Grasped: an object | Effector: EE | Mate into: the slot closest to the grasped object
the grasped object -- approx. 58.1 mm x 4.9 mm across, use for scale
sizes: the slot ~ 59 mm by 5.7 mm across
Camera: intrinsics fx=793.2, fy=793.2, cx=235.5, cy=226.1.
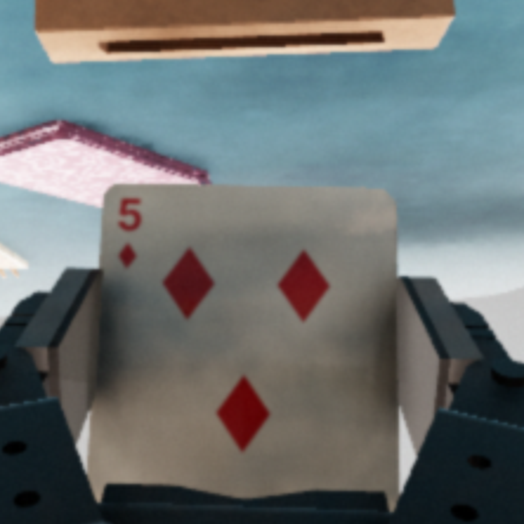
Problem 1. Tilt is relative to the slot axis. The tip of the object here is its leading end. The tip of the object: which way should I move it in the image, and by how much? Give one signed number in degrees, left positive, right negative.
3.9°
